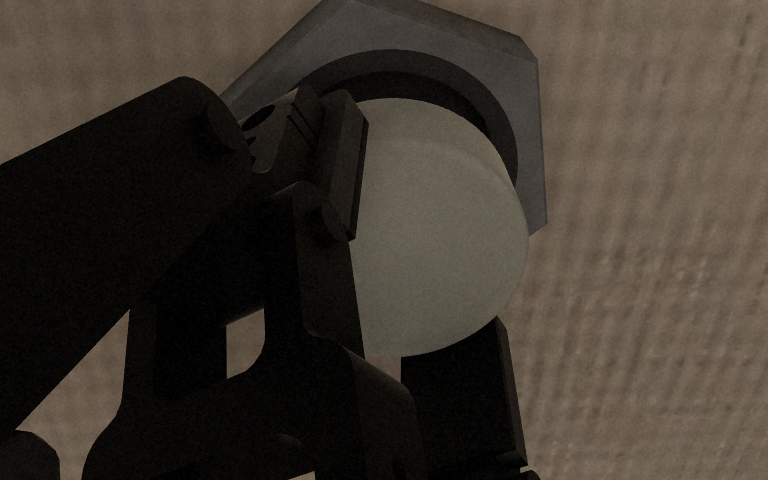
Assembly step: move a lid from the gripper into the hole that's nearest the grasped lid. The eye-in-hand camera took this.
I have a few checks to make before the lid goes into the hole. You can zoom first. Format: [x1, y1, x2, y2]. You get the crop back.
[210, 0, 650, 440]
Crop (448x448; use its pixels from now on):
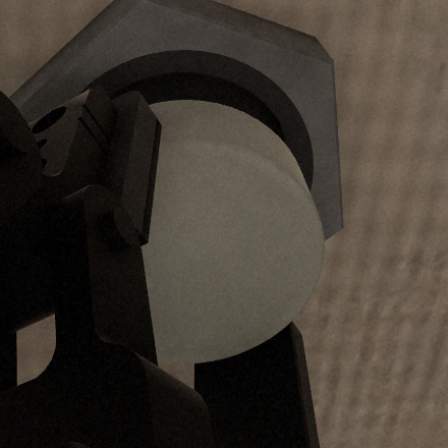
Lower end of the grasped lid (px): (183, 214)
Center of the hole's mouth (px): (181, 182)
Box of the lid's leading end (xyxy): [58, 99, 305, 308]
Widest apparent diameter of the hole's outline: 227 px
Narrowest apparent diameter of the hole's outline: 200 px
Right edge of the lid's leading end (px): (306, 197)
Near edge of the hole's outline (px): (165, 73)
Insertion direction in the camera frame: [-0.06, -0.54, 0.84]
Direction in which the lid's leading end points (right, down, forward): [-0.05, -0.57, 0.82]
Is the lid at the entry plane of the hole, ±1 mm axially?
No
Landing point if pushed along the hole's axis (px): (176, 163)
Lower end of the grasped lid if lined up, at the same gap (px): (188, 234)
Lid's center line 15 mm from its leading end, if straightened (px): (188, 255)
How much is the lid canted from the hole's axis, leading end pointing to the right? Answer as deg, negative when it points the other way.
1
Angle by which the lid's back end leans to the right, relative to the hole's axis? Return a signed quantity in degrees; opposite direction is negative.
-1
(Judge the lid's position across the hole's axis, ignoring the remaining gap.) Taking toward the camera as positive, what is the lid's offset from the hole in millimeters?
5.0 mm
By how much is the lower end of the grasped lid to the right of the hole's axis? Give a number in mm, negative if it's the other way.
-0.5
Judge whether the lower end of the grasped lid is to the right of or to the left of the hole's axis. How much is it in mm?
Left, 0.5 mm
